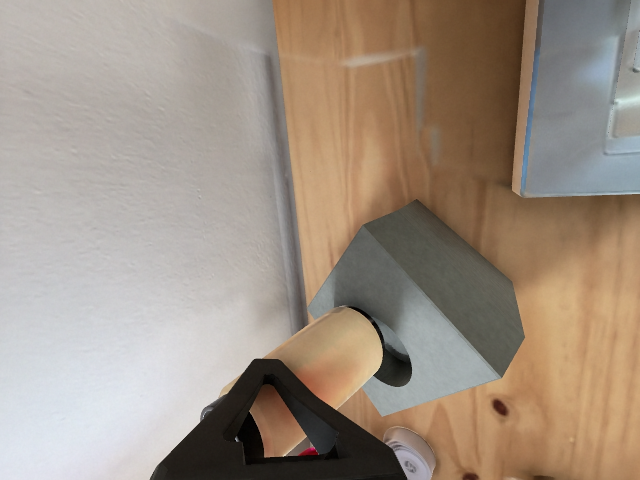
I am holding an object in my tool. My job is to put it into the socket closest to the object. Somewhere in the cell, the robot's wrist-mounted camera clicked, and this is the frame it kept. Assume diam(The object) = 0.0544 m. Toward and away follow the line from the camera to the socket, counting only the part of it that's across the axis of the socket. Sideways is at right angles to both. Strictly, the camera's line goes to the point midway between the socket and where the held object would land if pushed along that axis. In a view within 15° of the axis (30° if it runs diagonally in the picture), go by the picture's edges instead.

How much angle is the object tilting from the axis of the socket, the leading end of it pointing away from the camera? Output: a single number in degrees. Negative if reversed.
16

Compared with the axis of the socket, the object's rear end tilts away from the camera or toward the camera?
Toward

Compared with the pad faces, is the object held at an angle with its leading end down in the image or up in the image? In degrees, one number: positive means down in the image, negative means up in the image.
-6

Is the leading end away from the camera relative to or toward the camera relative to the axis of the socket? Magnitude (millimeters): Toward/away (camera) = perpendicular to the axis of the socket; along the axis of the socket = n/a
Away, 2.3 mm

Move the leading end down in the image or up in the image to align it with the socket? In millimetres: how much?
Down, 17.3 mm
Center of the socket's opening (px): [377, 350]
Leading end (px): [353, 338]
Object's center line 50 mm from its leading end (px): [311, 372]
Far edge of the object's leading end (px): [335, 354]
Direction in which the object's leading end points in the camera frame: [0.61, -0.14, 0.78]
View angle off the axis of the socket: 55 degrees
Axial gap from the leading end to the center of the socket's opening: 9.2 mm
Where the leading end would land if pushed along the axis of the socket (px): [361, 332]
